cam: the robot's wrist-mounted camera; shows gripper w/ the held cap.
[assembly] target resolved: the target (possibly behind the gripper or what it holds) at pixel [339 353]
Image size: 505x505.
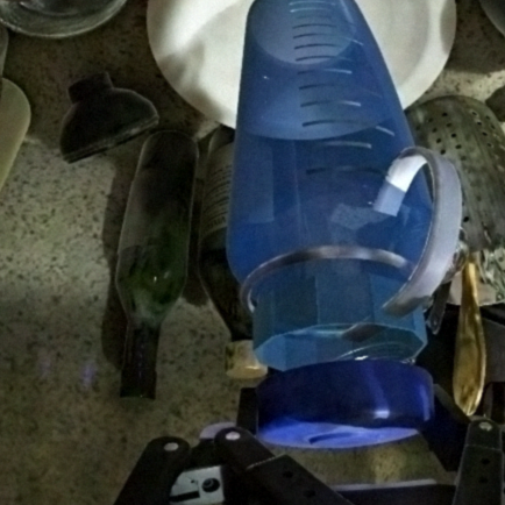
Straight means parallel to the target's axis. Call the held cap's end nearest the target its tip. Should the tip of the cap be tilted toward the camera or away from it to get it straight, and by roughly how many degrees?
Toward the camera, 5°

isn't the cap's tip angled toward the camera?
no

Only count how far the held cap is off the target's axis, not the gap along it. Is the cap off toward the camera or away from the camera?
away from the camera

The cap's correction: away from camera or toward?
Toward the camera.

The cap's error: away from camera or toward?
Away from the camera.

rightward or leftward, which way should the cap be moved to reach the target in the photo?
leftward

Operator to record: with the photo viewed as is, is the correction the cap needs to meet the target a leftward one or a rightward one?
Leftward

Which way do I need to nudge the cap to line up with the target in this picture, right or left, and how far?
Left, 1.0 mm
